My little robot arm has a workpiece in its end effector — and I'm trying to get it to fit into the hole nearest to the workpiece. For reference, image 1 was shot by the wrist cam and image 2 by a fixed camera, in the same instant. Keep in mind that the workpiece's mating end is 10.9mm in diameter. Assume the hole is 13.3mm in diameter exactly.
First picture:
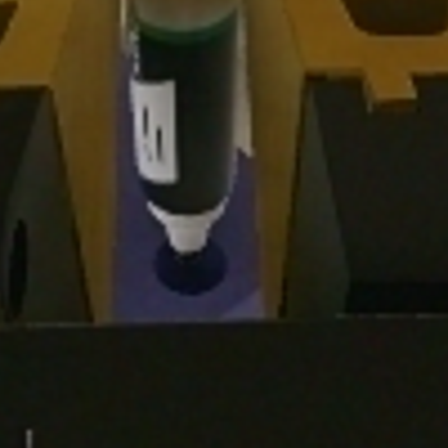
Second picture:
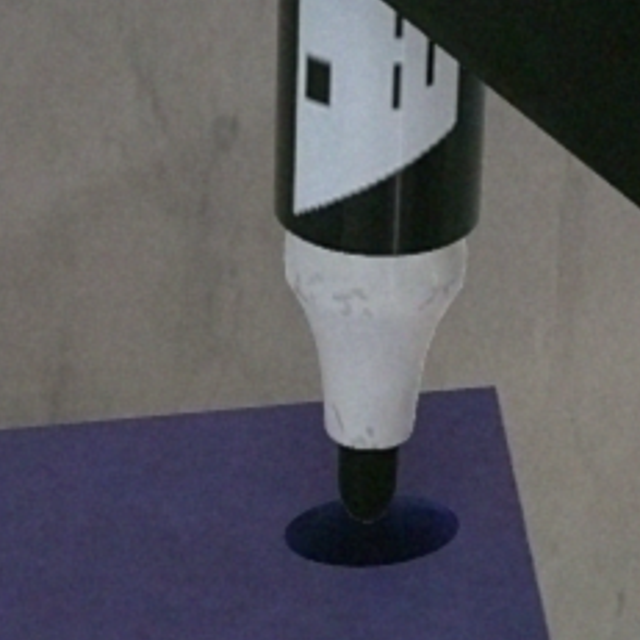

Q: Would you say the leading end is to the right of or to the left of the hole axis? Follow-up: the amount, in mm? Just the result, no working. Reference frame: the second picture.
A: 0 mm
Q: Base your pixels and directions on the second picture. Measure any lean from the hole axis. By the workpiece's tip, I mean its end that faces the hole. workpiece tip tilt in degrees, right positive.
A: -6
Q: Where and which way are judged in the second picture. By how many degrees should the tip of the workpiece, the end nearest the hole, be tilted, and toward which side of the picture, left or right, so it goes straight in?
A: 6° to the right
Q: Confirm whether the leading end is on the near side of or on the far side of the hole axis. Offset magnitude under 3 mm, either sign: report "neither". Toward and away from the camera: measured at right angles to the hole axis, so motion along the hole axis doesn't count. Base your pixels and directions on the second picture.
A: neither
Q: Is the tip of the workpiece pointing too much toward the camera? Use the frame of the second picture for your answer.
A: No
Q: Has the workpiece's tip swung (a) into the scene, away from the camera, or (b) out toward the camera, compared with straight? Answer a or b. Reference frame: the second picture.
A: a
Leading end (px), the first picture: [188, 259]
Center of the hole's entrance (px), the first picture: [190, 263]
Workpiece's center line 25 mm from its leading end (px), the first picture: [186, 179]
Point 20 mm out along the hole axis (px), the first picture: [190, 188]
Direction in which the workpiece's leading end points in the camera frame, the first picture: [0.02, 0.72, 0.69]
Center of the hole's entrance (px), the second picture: [371, 530]
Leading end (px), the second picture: [365, 519]
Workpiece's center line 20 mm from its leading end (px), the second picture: [374, 283]
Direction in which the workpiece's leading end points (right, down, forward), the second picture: [-0.03, 0.87, 0.49]
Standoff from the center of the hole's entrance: 1 mm
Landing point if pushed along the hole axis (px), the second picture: [366, 531]
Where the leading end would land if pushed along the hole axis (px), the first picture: [188, 262]
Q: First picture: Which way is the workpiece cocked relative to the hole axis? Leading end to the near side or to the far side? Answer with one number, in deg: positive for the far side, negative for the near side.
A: 8
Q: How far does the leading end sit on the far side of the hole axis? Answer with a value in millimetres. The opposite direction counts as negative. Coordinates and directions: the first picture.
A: 0
